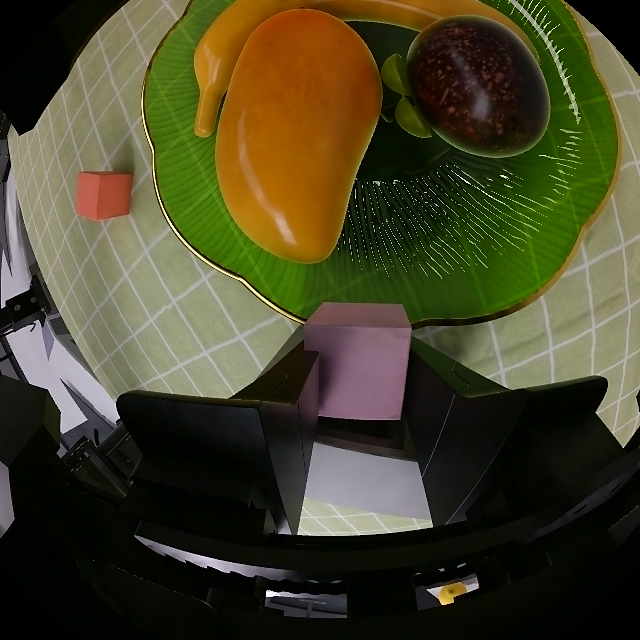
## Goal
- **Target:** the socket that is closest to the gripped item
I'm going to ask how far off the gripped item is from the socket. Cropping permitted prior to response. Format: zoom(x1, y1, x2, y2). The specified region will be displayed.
zoom(230, 280, 470, 520)
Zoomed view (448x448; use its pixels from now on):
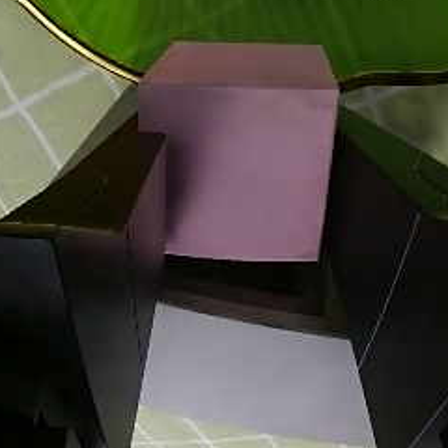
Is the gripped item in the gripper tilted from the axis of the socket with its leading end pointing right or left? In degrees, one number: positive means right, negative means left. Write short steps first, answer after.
Leading end at (238, 214)
30 mm back along its center line: (241, 79)
If it were straight, that would be at (259, 89)
The difference has a component of 19.4 px left
At about 5.28 px/mm, that's 19.4 / 5.28 = 3.7 mm
Its rear end leans asin(3.7 / 30) = 7° that way, so its leading end points right
=> +7
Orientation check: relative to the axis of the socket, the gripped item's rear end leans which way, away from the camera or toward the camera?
Away
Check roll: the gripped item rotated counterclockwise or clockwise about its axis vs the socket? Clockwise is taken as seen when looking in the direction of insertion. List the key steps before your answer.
Across its leading end, its midline runs from (162, 208) to (315, 218)
Matched to the socket, that would run from (163, 207) to (315, 220)
So it's rolled about 3° counterclockwise
=> Counterclockwise
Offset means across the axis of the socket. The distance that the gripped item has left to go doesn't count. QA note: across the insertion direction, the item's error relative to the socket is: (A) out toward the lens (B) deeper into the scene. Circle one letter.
A
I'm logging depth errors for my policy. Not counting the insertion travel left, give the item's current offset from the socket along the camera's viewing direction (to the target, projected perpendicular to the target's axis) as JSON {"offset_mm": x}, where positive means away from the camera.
{"offset_mm": -3.0}
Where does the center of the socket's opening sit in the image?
(234, 227)
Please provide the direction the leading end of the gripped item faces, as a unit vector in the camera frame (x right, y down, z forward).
[0.03, 0.96, 0.26]
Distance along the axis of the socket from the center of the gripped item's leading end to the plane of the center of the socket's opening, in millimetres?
6.2 mm
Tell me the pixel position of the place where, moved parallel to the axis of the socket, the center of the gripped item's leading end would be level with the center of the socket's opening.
(234, 235)
